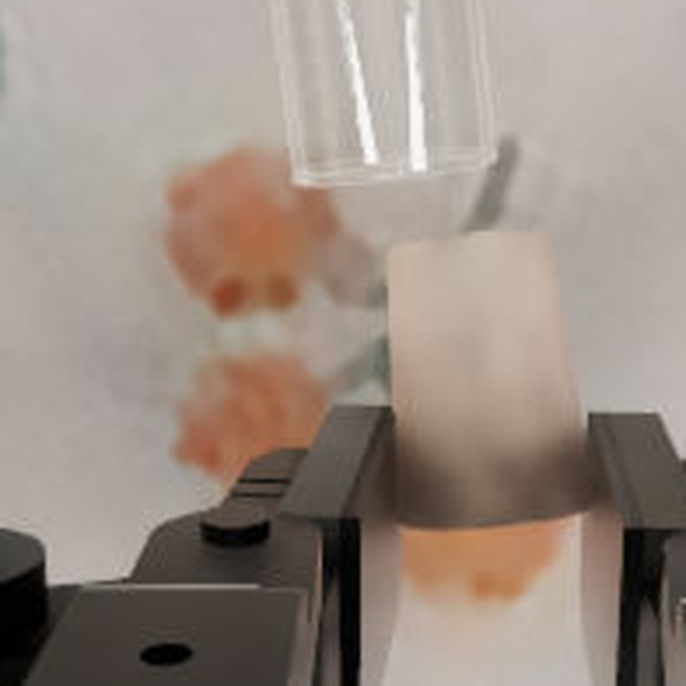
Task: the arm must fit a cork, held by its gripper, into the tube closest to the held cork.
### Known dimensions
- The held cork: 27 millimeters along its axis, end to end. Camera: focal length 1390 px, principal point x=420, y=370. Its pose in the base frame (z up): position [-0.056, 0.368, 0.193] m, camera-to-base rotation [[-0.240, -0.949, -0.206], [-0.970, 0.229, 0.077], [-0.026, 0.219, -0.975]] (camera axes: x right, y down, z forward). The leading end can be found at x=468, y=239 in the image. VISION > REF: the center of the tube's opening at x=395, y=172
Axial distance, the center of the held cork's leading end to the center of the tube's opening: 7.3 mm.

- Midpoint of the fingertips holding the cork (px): x=492, y=526
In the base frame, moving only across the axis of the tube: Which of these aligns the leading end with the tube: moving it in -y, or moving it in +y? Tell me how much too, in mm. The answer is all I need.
6 mm +y
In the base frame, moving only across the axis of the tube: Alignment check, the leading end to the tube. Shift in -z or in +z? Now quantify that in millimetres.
Can't tell exactly from this view: somewhere between 8 mm -z and 8 mm +z. I'd look again from closer, or from another side.
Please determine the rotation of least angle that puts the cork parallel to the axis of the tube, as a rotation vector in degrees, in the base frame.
[-2, -12, 0]
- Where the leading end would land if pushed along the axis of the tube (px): x=460, y=164
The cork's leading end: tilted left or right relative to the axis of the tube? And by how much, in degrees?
0.7 deg right
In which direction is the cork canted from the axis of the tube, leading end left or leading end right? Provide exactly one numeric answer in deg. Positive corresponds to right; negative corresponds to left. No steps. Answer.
0.7
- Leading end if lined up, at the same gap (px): x=404, y=247
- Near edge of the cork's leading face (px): x=469, y=232
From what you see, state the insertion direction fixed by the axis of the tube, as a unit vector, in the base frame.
[0.99, -0.13, 0.00]
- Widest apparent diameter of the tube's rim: 178 px
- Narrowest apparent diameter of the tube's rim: 13 px
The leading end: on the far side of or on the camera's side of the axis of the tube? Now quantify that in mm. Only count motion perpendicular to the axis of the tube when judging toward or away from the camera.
Unclear from this view: probably between 7 mm to the camera's side and 11 mm to the far side. I'd look again from closer, or from another side.
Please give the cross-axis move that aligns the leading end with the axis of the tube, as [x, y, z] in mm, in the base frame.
[0.8, 6.2, 0.5]
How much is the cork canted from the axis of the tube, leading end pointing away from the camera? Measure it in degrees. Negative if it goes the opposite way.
11.8
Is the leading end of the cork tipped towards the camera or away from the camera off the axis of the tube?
Away
